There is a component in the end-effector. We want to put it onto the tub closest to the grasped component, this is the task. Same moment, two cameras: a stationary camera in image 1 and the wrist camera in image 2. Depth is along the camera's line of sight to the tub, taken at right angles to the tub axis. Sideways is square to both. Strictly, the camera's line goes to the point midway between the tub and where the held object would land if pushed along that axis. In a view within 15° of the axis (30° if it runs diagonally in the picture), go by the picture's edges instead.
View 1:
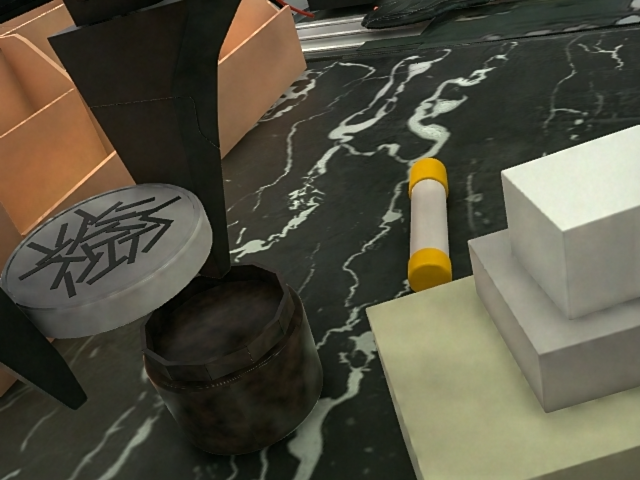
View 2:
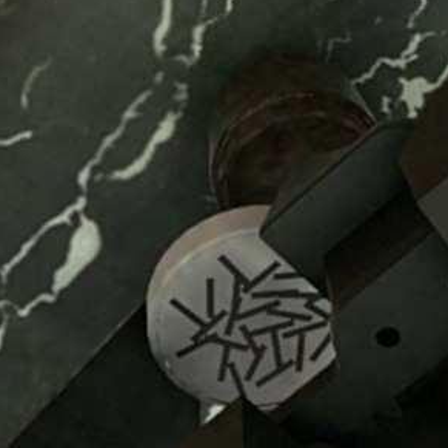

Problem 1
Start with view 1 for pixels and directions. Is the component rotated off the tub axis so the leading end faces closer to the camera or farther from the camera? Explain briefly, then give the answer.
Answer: Leading end at (115,266)
10 mm back along its center line: (98,232)
If it were straight, that would be at (97,231)
The difference has a component of 0.9 px closer to the camera
At about 1.82 px/mm, that's 0.9 / 1.82 = 0.5 mm
Its back end leans asin(0.5 / 10) = 3° that way, so its leading end points farther from the camera
Answer: Farther

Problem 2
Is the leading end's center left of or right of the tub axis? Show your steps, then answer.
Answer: Leading end at (115,266), tub at (213,309)
Gap along the axis ≈ 26.5 mm
Pushed straight on, it lands at (159,348)
Its miss has a component of 65.7 px left
Scale that way ≈ 3.92 px/mm
Offset = 65.7 / 3.92 = 16.8 mm
Answer: Left

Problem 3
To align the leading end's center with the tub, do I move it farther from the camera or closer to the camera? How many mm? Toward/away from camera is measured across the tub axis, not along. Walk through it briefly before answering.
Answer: View 1: leading end at (115,266), tub at (213,309)
View 2: leading end at (257,296), tub at (304,188)
Let g be the gap along the axis, d the offset away from view 1's camera, and s the offset to the right in view 1
s ≈ -16.7 mm
In view 1 it looks 18.7 mm out along the axis: 0.83 g + 0.56 d + 0.03 s = 18.7
In view 2 it looks 19.1 mm out along the axis: 0.55 g - 0.83 d - 0.02 s = 19.1
Solving: g = 26.5 mm, d = -5.0 mm
Answer: Farther, 5.0 mm

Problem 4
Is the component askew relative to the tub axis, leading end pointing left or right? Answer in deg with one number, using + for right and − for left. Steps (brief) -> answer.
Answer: Leading end at (115,266)
10 mm back along its center line: (98,232)
If it were straight, that would be at (97,231)
The difference has a component of 0.6 px right
At about 4.59 px/mm, that's 0.6 / 4.59 = 0.1 mm
Its back end leans asin(0.1 / 10) = 1° that way, so its leading end points left
Answer: -1
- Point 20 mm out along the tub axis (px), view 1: (186,249)
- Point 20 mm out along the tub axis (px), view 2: (319,238)
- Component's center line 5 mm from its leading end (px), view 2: (260,313)
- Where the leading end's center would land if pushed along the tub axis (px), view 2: (245,223)
